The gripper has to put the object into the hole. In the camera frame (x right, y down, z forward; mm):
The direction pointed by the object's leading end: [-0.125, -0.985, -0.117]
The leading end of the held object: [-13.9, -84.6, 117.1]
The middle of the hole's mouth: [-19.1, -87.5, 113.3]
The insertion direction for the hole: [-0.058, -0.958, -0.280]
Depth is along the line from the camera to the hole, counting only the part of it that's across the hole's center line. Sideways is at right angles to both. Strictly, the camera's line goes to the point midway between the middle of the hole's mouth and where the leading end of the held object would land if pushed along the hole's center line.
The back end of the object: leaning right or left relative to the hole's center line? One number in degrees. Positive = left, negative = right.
-3
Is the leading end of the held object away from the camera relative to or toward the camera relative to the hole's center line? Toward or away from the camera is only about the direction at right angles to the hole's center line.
Away
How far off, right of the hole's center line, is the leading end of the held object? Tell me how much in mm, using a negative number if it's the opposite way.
5
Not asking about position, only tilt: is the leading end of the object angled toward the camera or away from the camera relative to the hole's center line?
Away
